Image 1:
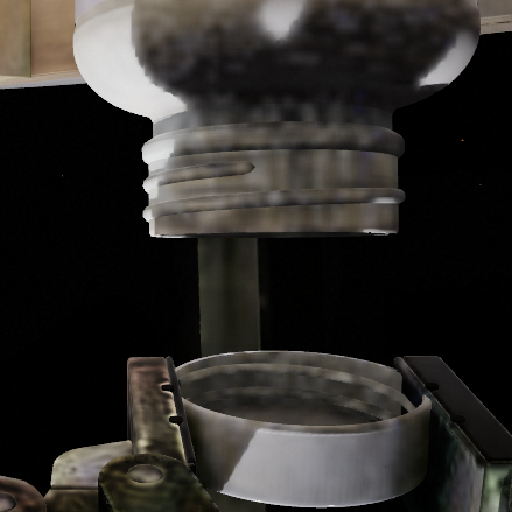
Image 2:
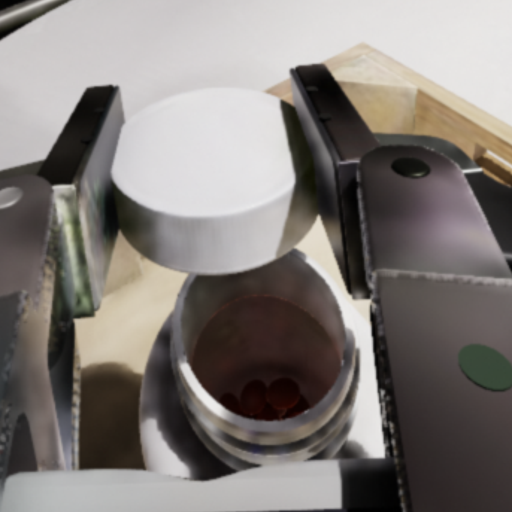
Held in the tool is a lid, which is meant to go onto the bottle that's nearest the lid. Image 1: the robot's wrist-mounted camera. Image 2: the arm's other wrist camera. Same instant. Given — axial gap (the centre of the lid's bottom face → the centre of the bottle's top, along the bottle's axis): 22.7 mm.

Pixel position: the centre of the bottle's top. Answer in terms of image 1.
(271, 235)
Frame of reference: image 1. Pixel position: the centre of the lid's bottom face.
(294, 384)
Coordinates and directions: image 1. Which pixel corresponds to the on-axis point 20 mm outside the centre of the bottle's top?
(272, 375)
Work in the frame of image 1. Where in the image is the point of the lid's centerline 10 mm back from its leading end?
(292, 446)
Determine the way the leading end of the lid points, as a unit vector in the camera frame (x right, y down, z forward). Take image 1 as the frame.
[-0.01, -0.99, -0.15]
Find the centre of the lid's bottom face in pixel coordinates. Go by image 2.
(216, 189)
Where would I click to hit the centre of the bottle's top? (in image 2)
(260, 320)
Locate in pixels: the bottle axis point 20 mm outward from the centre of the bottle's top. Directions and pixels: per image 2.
(252, 251)
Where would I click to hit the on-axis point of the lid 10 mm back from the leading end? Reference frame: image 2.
(210, 145)
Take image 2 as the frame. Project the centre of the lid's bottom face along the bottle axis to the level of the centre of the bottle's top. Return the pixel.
(227, 264)
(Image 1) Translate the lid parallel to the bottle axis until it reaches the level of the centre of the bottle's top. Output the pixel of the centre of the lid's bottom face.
(292, 236)
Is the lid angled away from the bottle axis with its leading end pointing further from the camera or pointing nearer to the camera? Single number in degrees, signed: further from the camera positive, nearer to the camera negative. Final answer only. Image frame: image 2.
-10.1
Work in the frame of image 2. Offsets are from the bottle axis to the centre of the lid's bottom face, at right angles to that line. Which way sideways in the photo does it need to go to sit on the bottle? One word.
right
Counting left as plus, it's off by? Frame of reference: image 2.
5.1 mm
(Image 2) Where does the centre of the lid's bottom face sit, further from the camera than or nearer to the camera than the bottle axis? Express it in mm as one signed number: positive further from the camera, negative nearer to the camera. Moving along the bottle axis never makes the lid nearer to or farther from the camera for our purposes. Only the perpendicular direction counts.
11.6
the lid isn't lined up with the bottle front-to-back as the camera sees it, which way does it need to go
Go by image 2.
forward, toward the camera
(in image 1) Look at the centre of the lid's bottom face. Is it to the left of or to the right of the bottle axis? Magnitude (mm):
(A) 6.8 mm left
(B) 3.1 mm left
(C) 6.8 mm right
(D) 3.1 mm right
D
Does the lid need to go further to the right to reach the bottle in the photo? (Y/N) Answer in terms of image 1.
N
